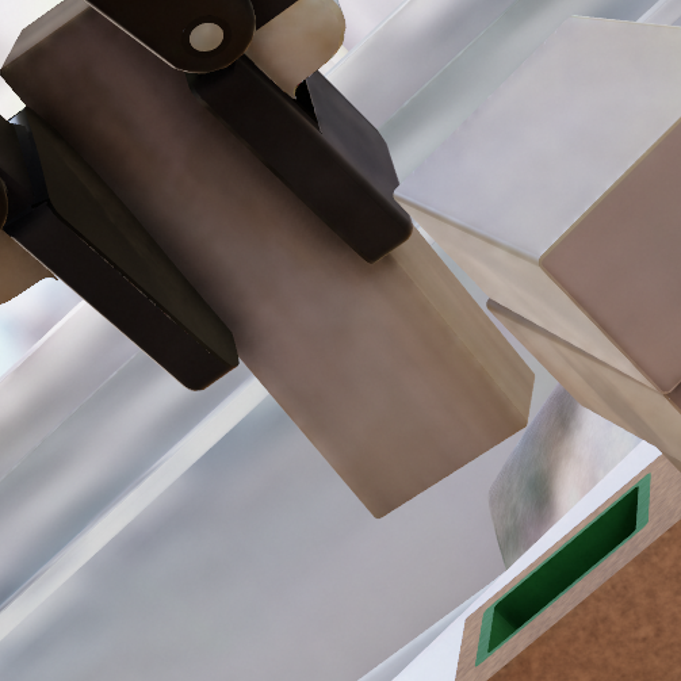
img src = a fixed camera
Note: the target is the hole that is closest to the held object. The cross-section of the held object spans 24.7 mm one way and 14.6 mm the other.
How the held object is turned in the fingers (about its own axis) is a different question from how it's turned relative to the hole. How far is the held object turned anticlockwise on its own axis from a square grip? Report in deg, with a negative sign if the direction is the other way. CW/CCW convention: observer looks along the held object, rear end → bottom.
-6
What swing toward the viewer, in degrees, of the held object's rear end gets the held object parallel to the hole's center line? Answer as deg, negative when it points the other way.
-6
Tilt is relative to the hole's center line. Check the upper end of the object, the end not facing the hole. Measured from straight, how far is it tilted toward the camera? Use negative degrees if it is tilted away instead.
6°
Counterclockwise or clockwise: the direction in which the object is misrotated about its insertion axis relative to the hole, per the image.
clockwise
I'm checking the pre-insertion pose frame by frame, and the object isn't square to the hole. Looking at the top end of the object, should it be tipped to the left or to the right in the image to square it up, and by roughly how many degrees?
To the left, about 5°
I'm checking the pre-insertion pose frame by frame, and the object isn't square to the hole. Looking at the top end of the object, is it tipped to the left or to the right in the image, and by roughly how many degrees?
To the right, about 5°
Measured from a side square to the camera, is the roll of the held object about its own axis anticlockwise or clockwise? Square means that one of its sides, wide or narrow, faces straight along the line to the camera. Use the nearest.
Clockwise
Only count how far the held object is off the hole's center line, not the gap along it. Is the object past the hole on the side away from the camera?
Yes
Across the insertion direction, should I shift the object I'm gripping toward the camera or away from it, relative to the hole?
I should shift it toward the camera.
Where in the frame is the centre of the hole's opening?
x=563, y=568
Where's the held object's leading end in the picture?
x=457, y=448
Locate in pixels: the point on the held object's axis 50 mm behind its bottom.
x=215, y=155
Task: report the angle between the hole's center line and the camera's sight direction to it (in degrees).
75 degrees
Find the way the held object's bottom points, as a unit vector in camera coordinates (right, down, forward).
[0.59, 0.73, 0.34]
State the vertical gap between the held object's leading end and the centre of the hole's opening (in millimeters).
21 mm
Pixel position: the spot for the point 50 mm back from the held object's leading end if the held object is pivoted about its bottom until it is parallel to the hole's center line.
x=185, y=172
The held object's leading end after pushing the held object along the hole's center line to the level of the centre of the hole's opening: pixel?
x=567, y=560
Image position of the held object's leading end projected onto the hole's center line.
x=453, y=456
